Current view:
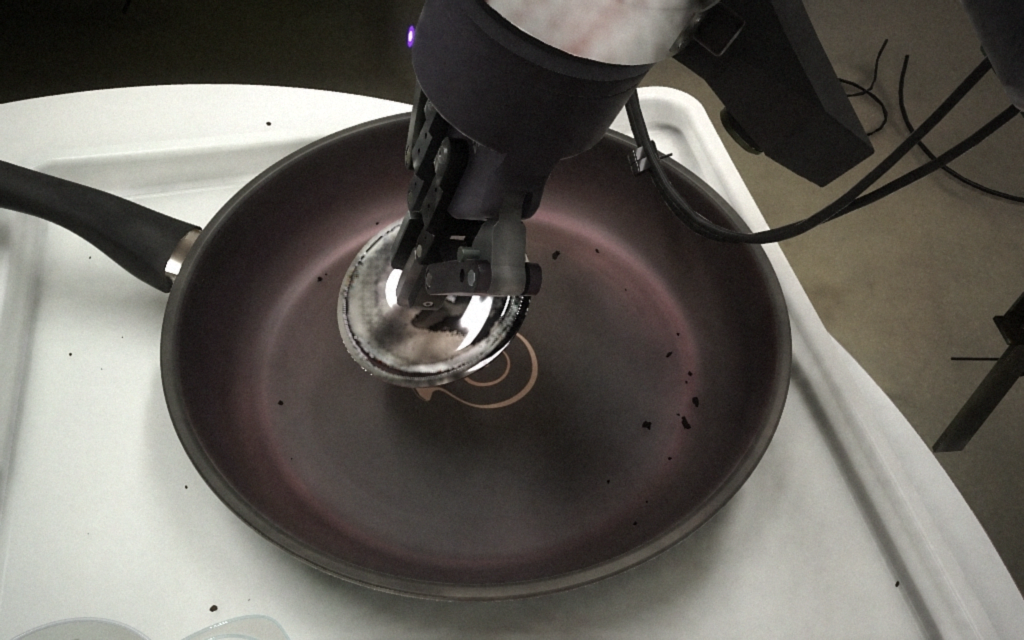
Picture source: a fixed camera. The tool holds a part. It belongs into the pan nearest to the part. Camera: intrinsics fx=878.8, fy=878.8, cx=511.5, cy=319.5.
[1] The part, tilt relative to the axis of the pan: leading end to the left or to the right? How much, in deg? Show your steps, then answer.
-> Leading end at (433, 293)
10 mm back along its center line: (426, 284)
If it were straight, that would be at (432, 280)
The difference has a component of 5.6 px to the left
At about 2.14 px/mm, that's 5.6 / 2.14 = 2.6 mm
Its rear end leans asin(2.6 / 10) = 15° that way, so its leading end points to the right
=> 15° right
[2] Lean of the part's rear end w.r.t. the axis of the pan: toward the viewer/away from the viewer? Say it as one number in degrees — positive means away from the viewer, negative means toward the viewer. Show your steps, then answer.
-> Leading end at (433, 293)
10 mm back along its center line: (426, 284)
If it were straight, that would be at (432, 280)
The difference has a component of 3.1 px toward the viewer
At about 1.6 px/mm, that's 3.1 / 1.6 = 1.9 mm
Its rear end leans asin(1.9 / 10) = 11° that way, so its leading end points away from the viewer
=> -11
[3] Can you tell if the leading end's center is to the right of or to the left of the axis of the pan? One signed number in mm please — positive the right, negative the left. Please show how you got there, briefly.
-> Leading end at (433, 293), pan at (479, 297)
Gap along the axis ≈ 17.1 mm
Pushed straight in, it lands at (434, 316)
Its miss has a component of 45.5 px to the left
Scale that way ≈ 2.01 px/mm
Offset = 45.5 / 2.01 = 22.6 mm
=> -22.6
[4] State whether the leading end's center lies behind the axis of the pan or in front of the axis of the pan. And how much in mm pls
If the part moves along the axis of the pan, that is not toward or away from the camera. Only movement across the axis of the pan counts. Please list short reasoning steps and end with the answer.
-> Leading end at (433, 293), pan at (479, 297)
Gap along the axis ≈ 17.1 mm
Pushed straight in, it lands at (434, 316)
Its miss has a component of 17.5 px toward the viewer
Scale that way ≈ 1.54 px/mm
Offset = 17.5 / 1.54 = 11.4 mm
=> 11.4 mm in front
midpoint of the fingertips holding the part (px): (412, 281)
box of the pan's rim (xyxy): [173, 110, 779, 584]
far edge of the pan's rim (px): (468, 110)
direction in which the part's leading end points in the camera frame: [0.23, 0.43, 0.87]
